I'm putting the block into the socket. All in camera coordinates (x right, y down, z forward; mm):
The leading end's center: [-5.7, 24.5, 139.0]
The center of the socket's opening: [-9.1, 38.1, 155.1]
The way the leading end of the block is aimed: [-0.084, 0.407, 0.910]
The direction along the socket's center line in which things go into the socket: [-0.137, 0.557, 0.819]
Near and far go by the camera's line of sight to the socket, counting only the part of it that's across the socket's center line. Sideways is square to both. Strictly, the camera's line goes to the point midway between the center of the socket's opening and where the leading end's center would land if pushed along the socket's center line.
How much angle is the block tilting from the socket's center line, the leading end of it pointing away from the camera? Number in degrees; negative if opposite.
10
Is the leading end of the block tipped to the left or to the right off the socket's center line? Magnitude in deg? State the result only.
right, 1°
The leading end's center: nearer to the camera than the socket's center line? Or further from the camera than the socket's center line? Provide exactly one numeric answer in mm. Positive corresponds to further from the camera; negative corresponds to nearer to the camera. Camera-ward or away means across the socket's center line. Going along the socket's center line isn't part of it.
2.2
